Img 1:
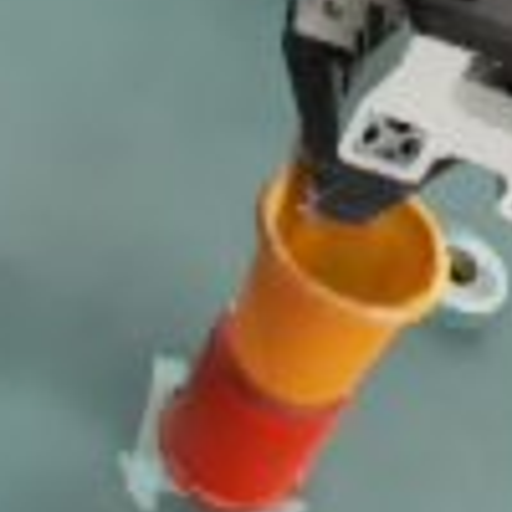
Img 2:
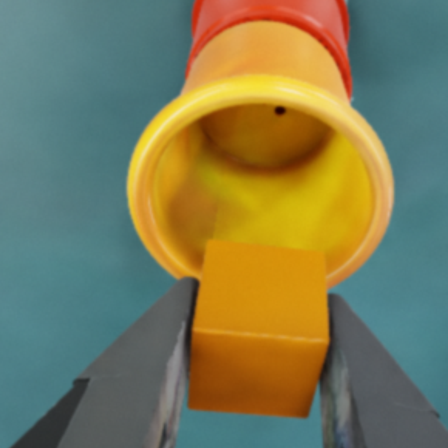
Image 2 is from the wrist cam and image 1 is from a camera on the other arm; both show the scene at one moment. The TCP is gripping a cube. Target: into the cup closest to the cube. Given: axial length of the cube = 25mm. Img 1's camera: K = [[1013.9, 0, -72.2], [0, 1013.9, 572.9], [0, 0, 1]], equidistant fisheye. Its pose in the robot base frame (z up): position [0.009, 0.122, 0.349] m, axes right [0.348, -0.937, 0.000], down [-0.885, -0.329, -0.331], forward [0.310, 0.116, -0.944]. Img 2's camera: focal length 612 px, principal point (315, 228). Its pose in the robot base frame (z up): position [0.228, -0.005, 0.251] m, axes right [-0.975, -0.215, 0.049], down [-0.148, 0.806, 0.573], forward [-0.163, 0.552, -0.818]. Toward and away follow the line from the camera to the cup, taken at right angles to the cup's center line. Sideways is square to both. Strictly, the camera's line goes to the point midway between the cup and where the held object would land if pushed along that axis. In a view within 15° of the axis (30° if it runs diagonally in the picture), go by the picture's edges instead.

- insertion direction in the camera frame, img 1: [0.00, 0.33, 0.94]
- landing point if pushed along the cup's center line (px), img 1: (315, 221)
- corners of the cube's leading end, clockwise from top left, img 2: (207, 237), (325, 250), (306, 327), (201, 317)
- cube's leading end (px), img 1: (327, 197)
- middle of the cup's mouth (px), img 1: (357, 232)
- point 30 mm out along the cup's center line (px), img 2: (257, 299)
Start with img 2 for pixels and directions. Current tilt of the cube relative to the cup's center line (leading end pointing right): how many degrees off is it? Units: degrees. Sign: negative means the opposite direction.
1.0
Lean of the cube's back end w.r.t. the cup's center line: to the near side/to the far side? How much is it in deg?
far side, 4.7 degrees
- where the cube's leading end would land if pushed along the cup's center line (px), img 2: (261, 255)
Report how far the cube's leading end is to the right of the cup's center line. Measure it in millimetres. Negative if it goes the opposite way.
0
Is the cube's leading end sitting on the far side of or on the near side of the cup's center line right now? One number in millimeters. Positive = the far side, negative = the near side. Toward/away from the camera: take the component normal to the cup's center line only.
13
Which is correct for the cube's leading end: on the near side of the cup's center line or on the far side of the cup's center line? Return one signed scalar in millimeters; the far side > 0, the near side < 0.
13
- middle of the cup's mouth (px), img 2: (261, 209)
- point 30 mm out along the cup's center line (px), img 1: (394, 164)
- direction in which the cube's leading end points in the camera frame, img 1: [0.08, 0.36, 0.93]
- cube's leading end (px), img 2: (260, 285)
